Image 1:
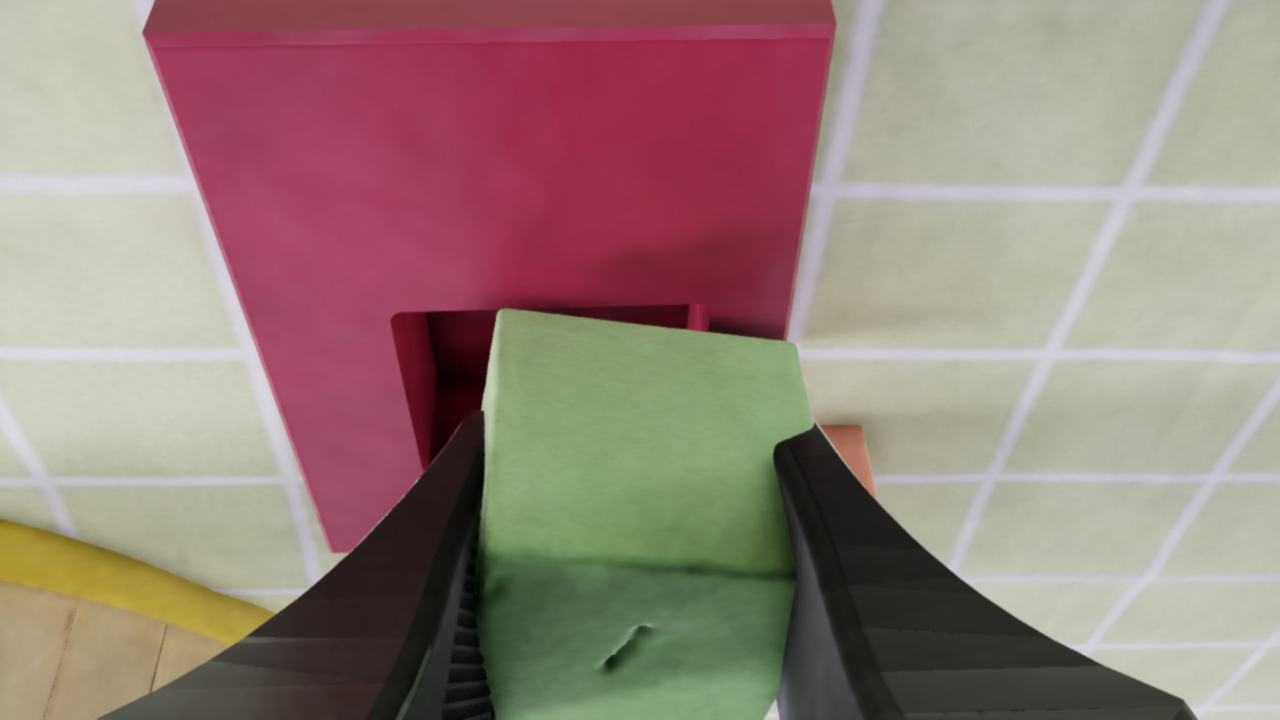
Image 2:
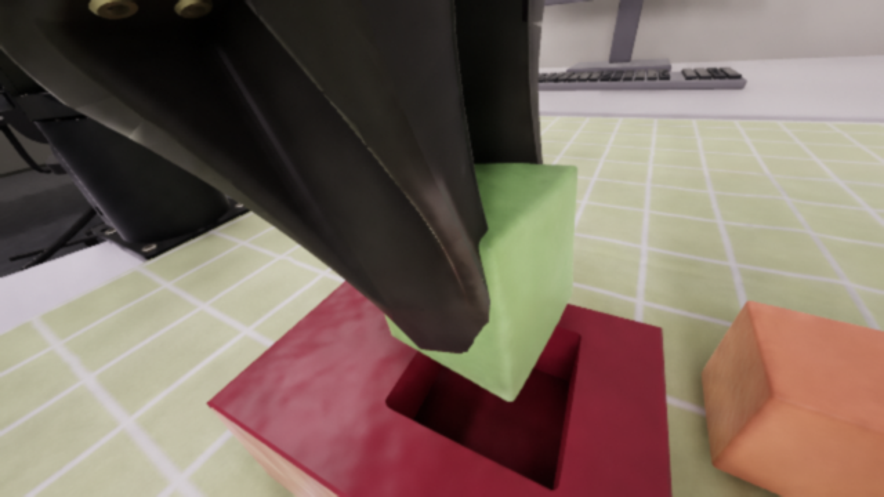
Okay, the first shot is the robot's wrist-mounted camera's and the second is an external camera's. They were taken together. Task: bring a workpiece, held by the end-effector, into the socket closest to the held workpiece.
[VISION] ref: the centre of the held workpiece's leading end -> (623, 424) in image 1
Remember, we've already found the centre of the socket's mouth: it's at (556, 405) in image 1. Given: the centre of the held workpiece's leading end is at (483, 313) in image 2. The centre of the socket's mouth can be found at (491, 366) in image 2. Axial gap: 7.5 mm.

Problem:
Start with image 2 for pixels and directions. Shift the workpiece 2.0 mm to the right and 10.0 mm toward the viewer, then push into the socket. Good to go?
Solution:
No. Swing the workpiece's tail end 5° to the right, pivoting on its leading end. Twist it 11° anticlockwise, as seen from its tail end. Then make that move, and push it straight in.
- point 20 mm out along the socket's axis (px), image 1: (554, 535)
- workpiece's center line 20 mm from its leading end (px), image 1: (626, 556)
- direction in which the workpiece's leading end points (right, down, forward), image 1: [-0.02, -0.70, 0.71]
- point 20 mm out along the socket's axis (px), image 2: (492, 305)
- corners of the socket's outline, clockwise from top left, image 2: (454, 295), (586, 333), (557, 493), (380, 404)
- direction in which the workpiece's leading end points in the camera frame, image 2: [0.16, 0.84, 0.52]
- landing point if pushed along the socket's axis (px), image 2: (483, 333)
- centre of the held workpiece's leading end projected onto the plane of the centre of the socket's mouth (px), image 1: (621, 377)
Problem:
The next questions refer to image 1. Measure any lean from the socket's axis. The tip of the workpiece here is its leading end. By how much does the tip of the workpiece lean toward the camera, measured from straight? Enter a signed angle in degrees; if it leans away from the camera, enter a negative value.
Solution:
-5°
